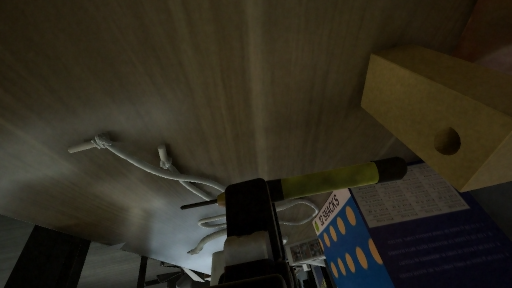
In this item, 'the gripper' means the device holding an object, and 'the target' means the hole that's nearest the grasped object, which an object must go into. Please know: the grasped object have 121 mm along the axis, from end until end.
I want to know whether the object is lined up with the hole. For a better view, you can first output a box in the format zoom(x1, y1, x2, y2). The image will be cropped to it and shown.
zoom(262, 30, 512, 280)
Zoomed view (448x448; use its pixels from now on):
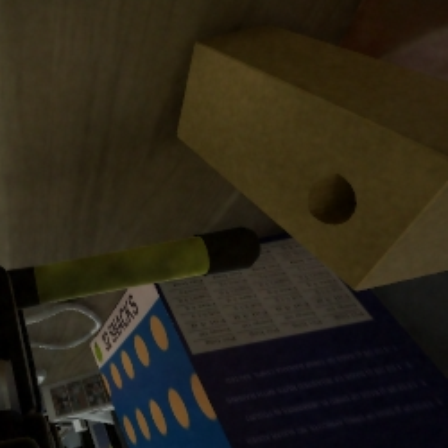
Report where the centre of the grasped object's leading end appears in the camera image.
[251, 246]
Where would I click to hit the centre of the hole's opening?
[330, 200]
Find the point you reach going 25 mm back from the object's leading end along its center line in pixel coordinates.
[156, 260]
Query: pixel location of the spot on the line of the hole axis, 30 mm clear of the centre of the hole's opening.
[225, 224]
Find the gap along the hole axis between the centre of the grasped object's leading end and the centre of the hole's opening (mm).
25.3
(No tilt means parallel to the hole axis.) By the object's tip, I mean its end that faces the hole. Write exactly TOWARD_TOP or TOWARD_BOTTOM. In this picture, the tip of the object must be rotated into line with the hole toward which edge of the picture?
TOWARD_TOP
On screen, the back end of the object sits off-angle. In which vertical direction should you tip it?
Down
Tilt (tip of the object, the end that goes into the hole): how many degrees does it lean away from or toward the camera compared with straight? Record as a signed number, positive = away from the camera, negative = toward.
-6°
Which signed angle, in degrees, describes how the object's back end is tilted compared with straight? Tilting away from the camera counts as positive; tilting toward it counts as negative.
+6°
